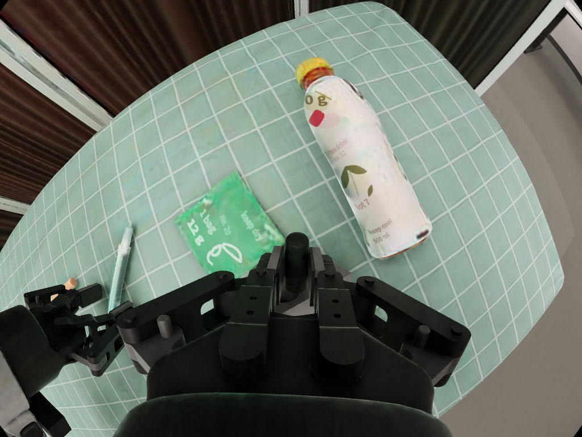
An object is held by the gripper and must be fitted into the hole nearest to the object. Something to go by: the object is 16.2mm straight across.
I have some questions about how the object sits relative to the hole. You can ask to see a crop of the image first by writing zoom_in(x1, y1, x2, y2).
zoom_in(230, 210, 360, 340)
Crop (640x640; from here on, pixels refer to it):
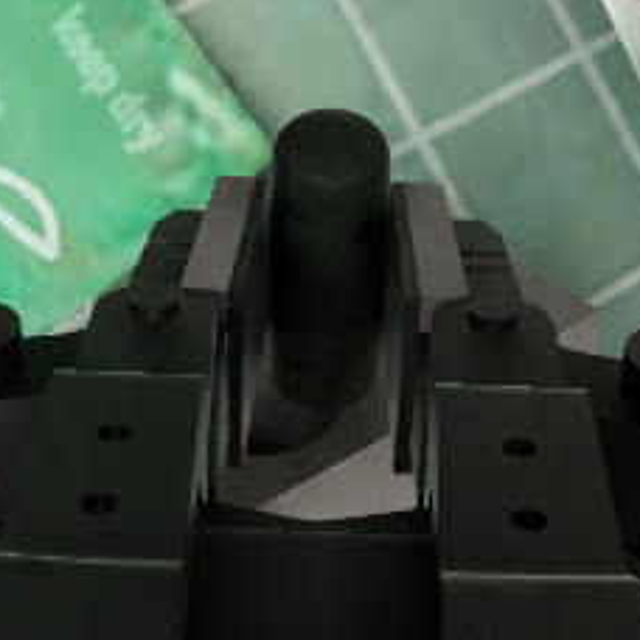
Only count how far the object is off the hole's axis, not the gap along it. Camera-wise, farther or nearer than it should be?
Farther
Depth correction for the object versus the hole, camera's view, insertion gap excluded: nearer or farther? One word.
nearer
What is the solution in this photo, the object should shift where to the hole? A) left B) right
A
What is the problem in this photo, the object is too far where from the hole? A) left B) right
B
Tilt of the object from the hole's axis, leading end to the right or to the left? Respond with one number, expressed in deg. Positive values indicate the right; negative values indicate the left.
-1
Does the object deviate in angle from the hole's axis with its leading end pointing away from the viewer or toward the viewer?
Away
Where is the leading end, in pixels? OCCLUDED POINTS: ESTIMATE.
[324, 363]
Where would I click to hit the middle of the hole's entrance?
[263, 404]
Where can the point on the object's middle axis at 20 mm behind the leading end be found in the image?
[327, 269]
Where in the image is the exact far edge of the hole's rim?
[263, 357]
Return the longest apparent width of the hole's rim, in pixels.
154
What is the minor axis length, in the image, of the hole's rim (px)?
97
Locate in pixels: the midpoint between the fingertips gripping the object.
[326, 269]
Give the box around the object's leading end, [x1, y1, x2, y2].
[267, 320, 382, 409]
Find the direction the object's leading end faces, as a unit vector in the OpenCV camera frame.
[0.00, 0.80, 0.60]
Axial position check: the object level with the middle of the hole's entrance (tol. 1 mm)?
No
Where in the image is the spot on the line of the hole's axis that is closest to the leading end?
[261, 372]
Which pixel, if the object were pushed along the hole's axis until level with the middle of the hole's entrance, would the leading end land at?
[324, 395]
